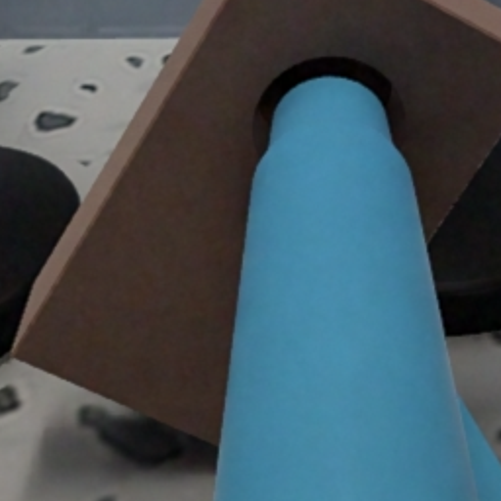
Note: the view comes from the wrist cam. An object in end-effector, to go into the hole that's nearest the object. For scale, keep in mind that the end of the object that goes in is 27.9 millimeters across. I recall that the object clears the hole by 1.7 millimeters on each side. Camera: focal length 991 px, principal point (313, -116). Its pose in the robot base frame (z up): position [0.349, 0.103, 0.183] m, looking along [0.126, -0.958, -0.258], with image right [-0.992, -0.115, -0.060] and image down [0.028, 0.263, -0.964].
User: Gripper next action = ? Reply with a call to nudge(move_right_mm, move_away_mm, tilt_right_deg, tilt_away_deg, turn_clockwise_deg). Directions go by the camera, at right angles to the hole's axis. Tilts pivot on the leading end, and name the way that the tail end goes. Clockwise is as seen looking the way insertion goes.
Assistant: nudge(-0.1, 1.7, 4, -5, 0)

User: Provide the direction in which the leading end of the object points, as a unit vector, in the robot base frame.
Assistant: [0.12, -0.99, 0.09]

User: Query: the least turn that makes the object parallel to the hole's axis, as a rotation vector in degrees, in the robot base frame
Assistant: [5, 1, 3]

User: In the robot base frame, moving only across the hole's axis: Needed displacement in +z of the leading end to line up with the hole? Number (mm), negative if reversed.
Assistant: -1.7

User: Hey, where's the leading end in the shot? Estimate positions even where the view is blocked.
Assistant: (329, 122)

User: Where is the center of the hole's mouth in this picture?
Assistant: (329, 127)

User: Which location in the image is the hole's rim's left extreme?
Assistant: (253, 139)

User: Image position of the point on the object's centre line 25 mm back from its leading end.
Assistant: (332, 203)

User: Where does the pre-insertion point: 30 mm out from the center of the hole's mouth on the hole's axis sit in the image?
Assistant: (342, 212)

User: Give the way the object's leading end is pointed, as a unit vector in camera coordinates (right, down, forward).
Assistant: [-0.01, -0.34, 0.94]

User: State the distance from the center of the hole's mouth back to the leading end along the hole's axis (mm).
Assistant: 1.2

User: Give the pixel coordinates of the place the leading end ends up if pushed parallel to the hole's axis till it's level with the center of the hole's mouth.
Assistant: (329, 119)

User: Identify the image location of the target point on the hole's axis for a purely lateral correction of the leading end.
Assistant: (330, 130)

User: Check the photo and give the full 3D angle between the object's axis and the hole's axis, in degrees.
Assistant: 6.0
